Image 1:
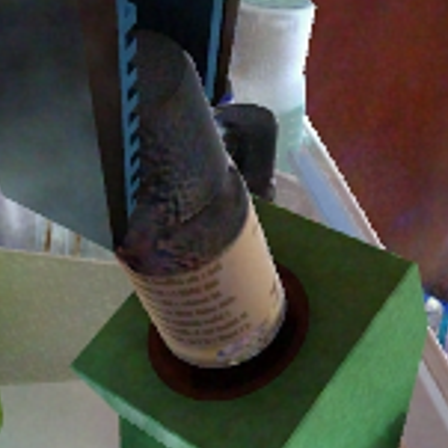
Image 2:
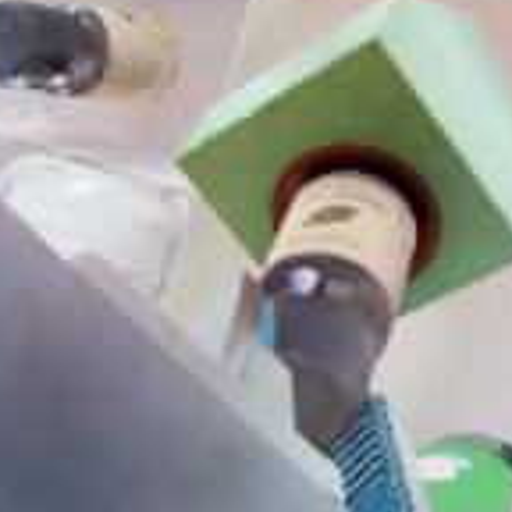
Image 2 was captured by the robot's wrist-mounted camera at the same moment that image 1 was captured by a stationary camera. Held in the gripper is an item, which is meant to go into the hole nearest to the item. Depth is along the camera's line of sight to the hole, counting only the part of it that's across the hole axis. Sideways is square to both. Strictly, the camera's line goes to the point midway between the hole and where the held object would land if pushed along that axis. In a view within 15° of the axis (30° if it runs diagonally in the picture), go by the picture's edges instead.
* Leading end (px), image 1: (224, 315)
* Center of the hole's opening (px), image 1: (227, 323)
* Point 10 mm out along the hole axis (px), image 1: (209, 296)
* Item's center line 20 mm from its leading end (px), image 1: (195, 253)
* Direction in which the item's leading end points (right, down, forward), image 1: [0.15, 0.53, 0.84]
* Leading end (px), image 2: (352, 227)
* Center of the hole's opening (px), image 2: (355, 221)
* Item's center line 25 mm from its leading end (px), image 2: (328, 295)
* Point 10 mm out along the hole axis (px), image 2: (344, 249)
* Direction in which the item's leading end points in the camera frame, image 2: [0.20, -0.36, 0.91]
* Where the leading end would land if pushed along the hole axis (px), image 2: (355, 218)
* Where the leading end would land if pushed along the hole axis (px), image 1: (229, 323)
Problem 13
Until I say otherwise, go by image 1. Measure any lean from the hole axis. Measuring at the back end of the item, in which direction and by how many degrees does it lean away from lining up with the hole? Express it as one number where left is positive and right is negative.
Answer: -4°
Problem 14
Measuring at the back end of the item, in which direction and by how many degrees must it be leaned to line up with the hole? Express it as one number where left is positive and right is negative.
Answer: +4°
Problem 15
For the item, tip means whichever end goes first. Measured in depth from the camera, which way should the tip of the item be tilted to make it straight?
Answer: Toward the camera
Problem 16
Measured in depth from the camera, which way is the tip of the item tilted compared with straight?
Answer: Away from the camera
